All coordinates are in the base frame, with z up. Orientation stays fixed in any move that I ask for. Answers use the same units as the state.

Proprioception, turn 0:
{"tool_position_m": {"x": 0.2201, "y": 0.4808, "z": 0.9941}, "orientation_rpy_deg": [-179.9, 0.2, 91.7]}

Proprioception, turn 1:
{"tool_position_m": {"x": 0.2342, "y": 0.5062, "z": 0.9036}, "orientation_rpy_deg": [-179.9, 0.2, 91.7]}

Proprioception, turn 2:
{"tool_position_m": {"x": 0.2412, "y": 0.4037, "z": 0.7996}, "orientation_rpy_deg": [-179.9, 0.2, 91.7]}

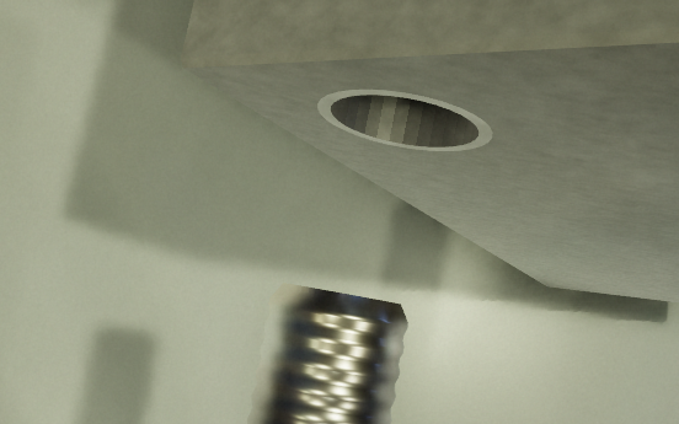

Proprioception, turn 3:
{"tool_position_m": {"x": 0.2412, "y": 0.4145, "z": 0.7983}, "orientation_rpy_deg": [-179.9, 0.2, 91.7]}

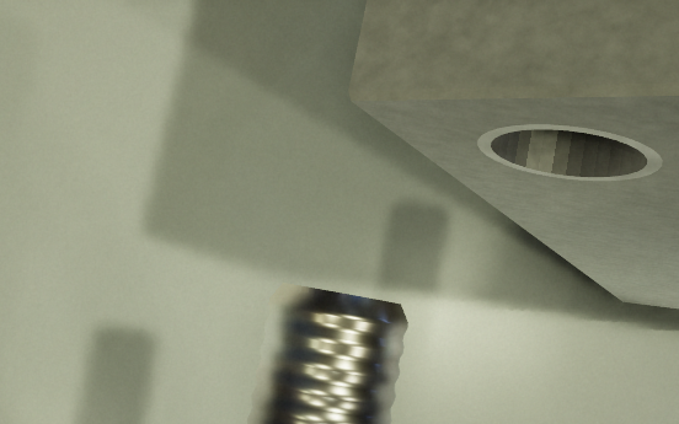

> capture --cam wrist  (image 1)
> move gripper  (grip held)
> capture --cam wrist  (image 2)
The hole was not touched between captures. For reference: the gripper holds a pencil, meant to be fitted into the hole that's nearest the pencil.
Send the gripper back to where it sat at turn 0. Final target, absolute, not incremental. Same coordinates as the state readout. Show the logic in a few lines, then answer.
Now at {"x": 0.2412, "y": 0.4145, "z": 0.7983}
Move by {"x": -0.0211, "y": 0.0663, "z": 0.1958}
x: 0.2412 - 0.0211 = 0.2201
y: 0.4145 + 0.0663 = 0.4808
z: 0.7983 + 0.1958 = 0.9941
Answer: {"x": 0.2201, "y": 0.4808, "z": 0.9941}
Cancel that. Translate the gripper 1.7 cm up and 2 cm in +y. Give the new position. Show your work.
Now at {"x": 0.2412, "y": 0.4145, "z": 0.7983}
Move by {"x": 0.0000, "y": 0.0200, "z": 0.0170}
x: 0.2412 + 0.0000 = 0.2412
y: 0.4145 + 0.0200 = 0.4345
z: 0.7983 + 0.0170 = 0.8153
Answer: {"x": 0.2412, "y": 0.4345, "z": 0.8153}
